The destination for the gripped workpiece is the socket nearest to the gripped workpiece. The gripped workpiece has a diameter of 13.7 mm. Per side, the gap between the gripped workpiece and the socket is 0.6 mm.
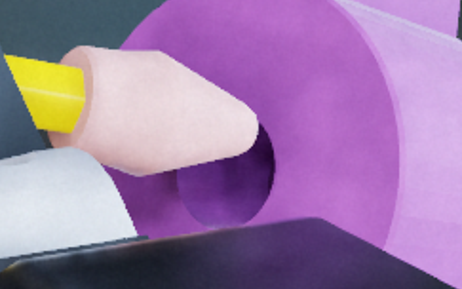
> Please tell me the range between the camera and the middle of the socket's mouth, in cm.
17.4 cm
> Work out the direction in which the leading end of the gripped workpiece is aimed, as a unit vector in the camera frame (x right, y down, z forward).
[0.86, 0.17, 0.48]
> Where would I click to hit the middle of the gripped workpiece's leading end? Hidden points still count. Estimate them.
[245, 130]
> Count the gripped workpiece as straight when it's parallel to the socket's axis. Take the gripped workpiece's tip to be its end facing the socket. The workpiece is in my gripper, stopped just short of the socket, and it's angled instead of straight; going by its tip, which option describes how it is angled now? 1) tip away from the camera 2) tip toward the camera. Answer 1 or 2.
2
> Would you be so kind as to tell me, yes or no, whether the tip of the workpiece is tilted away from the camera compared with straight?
No
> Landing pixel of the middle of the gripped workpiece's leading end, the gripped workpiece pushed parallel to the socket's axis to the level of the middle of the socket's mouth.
[294, 140]
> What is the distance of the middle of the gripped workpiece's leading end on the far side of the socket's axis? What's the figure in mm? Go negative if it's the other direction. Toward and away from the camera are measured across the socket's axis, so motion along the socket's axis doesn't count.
-9
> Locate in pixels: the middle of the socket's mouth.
[224, 168]
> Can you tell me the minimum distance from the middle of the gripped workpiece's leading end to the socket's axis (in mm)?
10 mm
